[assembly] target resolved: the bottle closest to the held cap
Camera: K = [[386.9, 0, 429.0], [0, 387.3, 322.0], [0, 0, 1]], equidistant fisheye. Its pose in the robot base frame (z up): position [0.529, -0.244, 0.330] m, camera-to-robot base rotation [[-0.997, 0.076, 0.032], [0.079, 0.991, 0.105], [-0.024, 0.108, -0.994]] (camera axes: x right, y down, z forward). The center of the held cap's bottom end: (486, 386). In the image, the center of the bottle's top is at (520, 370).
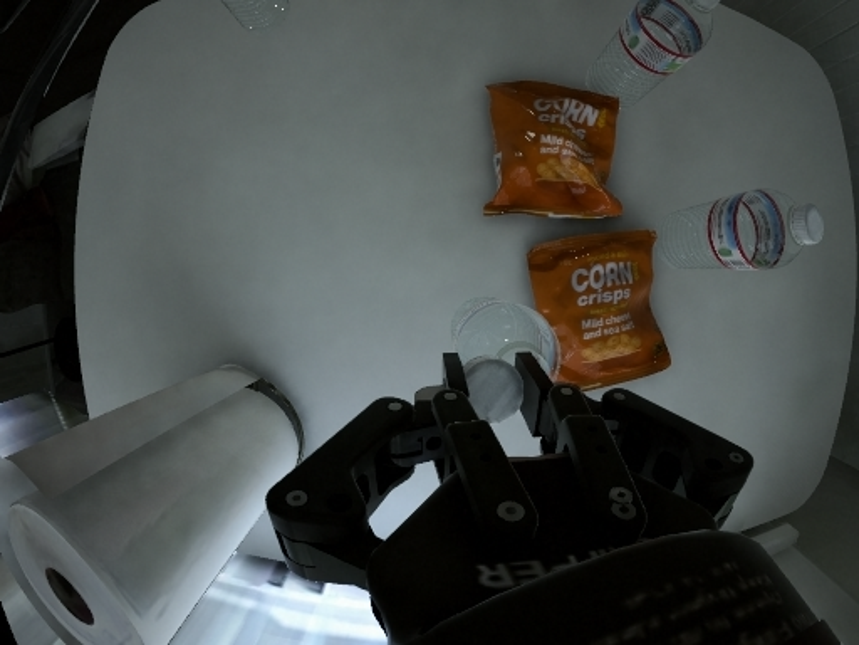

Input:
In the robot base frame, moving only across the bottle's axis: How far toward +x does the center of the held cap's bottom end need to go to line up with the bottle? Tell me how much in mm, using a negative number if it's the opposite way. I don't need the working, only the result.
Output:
-21

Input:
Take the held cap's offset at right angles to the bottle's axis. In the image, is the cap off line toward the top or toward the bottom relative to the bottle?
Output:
Toward the bottom

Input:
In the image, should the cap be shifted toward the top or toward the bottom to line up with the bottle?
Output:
Toward the top

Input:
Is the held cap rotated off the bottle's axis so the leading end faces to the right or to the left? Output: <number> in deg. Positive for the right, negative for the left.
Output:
-3

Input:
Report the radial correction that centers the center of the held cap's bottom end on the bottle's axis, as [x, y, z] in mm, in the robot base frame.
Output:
[-20.6, 0.2, 0.0]

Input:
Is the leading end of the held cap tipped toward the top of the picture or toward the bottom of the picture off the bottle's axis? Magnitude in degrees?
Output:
5° down

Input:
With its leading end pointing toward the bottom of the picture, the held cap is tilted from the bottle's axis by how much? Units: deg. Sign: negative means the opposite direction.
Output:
5

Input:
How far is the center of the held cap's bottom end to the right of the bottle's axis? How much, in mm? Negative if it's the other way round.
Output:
-21

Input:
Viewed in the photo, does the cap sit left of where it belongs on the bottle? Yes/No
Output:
Yes

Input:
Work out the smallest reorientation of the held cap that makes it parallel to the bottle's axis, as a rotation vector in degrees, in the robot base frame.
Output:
[-5, 4, 0]

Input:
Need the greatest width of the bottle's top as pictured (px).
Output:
58

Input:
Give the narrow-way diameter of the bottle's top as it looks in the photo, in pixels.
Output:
54

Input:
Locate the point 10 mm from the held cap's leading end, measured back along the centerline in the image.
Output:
(490, 390)

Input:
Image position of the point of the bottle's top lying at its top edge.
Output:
(521, 341)

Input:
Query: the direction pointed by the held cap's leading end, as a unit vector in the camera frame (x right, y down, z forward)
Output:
[-0.03, -0.02, 1.00]

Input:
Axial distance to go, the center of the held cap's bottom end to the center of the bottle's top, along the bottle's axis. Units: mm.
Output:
Unclear from this far: probably 15 to 36 mm. A closer look would settle it.

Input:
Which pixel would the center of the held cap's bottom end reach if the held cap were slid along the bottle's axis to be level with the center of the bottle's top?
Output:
(480, 373)
